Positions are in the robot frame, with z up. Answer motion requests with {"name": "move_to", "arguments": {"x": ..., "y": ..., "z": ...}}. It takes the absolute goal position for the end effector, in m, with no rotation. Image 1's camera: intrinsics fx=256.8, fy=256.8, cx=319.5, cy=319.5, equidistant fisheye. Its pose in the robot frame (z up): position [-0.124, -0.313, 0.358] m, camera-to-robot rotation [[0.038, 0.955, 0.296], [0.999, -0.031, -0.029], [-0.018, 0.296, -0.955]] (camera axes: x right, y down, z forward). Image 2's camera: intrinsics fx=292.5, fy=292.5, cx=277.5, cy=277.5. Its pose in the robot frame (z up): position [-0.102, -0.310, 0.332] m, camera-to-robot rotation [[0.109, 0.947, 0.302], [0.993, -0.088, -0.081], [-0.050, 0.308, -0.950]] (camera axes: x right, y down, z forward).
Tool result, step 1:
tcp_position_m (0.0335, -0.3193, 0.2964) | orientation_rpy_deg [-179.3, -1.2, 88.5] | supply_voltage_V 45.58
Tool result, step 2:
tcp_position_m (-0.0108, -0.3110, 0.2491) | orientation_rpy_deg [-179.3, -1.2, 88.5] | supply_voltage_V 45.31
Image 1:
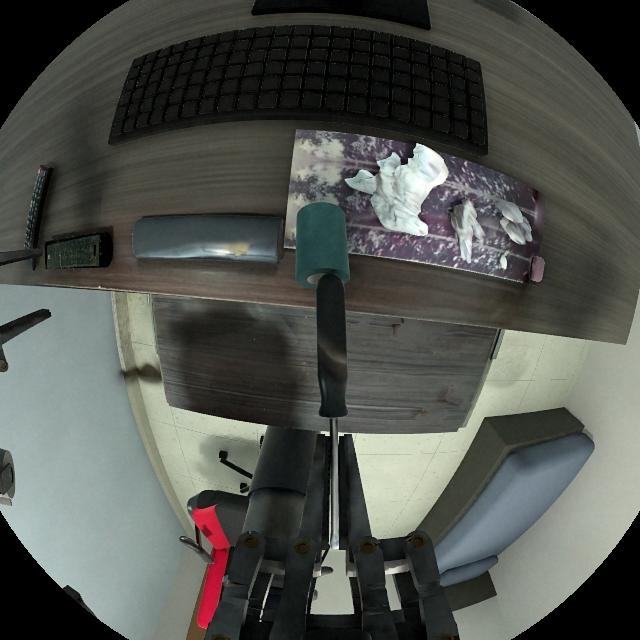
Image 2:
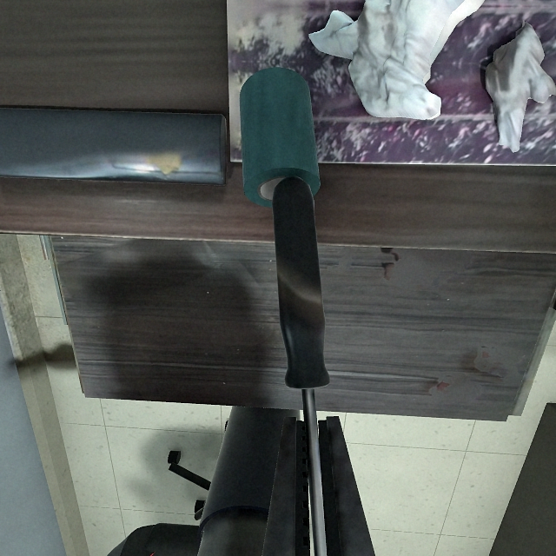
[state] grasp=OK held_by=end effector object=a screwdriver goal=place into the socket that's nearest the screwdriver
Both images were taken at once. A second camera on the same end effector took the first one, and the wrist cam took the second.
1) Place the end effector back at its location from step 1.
{"name": "move_to", "arguments": {"x": 0.0335, "y": -0.3193, "z": 0.2964}}
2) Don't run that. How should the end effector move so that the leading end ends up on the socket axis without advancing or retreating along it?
{"name": "move_to", "arguments": {"x": -0.0065, "y": -0.3158, "z": 0.2420}}
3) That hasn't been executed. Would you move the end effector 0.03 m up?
{"name": "move_to", "arguments": {"x": -0.0108, "y": -0.3110, "z": 0.2791}}
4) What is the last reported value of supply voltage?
45.31 V
